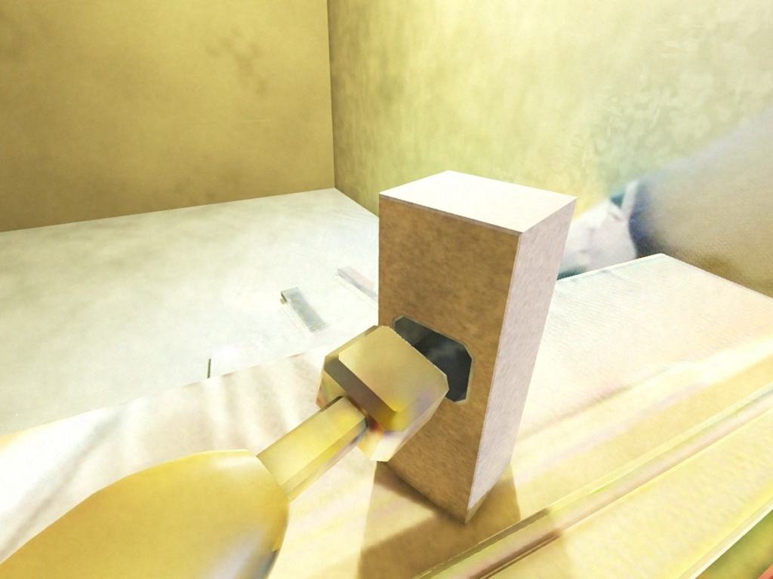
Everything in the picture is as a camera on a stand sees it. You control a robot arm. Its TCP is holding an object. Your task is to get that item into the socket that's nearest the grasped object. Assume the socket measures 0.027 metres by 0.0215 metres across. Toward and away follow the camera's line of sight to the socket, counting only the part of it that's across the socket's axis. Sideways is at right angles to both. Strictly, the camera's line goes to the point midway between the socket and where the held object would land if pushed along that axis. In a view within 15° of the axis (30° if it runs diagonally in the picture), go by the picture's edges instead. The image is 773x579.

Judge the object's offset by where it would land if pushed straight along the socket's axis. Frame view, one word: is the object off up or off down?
up
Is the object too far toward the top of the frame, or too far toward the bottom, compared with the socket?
Too far toward the top
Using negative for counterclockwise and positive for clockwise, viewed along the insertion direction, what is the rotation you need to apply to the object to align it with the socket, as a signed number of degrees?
-18°
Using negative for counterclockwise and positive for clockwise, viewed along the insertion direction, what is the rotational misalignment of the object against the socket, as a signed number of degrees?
+18°
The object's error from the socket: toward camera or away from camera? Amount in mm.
Toward camera, 4.3 mm.
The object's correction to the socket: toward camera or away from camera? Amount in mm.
Away from camera, 4.3 mm.
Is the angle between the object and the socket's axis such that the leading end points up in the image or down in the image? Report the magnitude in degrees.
Up, 1 degree
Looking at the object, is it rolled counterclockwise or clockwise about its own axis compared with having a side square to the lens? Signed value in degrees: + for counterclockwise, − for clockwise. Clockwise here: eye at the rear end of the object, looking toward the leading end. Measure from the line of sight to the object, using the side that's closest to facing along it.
16
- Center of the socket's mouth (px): (429, 359)
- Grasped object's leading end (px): (408, 366)
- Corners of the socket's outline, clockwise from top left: (395, 312), (473, 349), (464, 407), (393, 367)
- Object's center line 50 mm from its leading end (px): (252, 497)
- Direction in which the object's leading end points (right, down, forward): [0.64, -0.38, 0.67]
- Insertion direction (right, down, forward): [0.65, -0.37, 0.67]
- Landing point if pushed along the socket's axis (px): (432, 347)
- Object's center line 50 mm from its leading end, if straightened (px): (249, 493)
